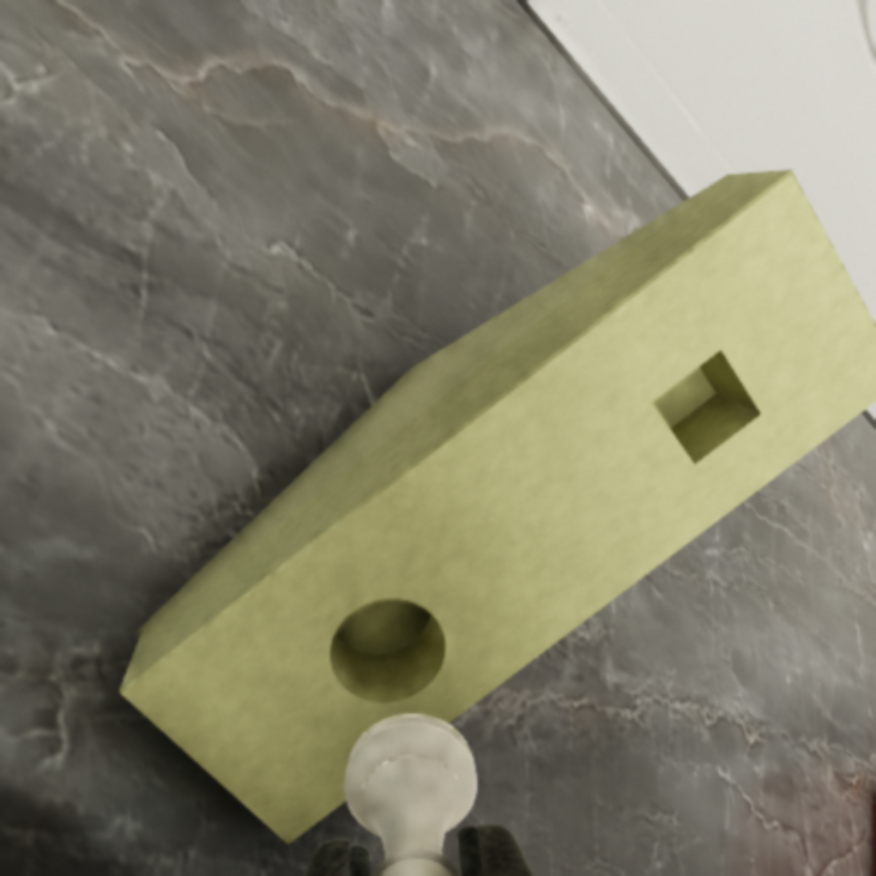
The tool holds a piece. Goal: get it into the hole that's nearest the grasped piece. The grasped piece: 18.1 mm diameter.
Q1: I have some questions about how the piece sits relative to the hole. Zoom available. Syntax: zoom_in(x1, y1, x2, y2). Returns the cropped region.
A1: zoom_in(140, 396, 620, 876)
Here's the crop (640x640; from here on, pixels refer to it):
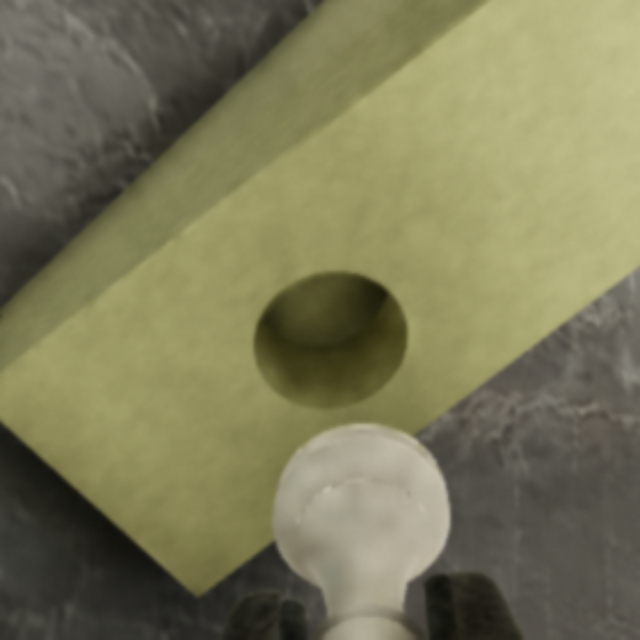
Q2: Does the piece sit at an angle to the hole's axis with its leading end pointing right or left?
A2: right
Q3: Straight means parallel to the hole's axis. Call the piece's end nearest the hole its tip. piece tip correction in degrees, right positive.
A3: -5
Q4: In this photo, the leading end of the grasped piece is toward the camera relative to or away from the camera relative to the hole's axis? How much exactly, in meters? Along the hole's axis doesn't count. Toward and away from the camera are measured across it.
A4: 0.0020 m toward
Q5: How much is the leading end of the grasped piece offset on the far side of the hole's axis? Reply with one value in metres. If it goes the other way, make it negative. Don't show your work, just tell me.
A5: -0.0020
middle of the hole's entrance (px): (331, 341)
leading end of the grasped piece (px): (360, 491)
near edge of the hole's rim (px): (319, 273)
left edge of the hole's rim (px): (254, 357)
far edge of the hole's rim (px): (343, 407)
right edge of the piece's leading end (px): (444, 478)
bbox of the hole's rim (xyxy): [253, 271, 407, 409]
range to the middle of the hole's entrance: 15.2 cm
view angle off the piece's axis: 38 deg
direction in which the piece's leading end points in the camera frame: [-0.06, -0.28, 0.96]
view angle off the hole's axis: 31 deg
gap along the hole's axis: 0.0340 m
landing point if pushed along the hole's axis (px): (331, 328)
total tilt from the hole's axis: 6 deg
